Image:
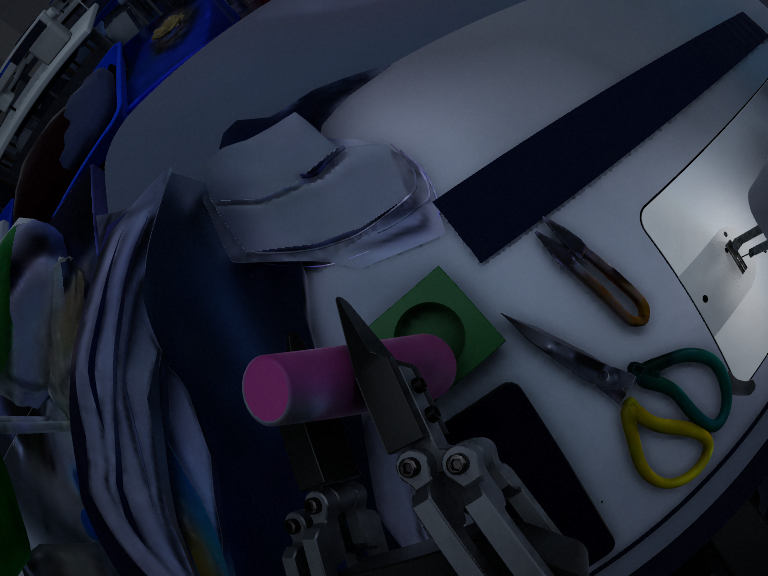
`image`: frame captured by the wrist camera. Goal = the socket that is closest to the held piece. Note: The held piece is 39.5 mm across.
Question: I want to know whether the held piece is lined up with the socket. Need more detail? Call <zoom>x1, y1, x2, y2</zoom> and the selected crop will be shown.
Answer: <zoom>180, 240, 460, 520</zoom>
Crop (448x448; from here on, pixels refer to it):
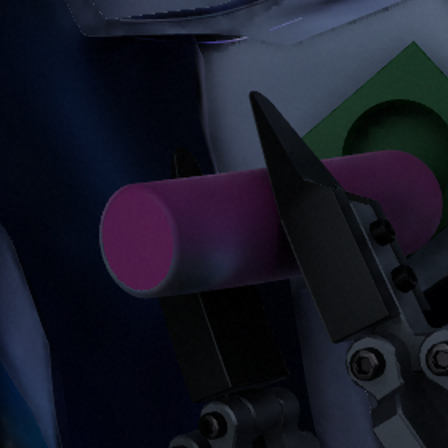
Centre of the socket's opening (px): (398, 156)
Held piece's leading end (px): (389, 204)
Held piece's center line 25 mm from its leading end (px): (364, 208)
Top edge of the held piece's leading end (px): (388, 149)
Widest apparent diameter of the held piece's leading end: 108 px
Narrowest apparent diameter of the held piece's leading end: 102 px
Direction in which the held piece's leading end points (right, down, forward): [0.42, 0.15, 0.89]
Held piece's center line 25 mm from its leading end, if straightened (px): (380, 205)
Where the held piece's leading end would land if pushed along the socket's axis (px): (392, 203)

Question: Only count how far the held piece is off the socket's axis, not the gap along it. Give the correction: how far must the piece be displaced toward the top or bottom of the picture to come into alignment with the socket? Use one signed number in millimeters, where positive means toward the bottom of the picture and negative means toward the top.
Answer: -17.9 mm

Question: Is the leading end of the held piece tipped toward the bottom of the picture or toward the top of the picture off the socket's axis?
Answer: Up

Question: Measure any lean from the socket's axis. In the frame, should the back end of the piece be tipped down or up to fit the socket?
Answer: up
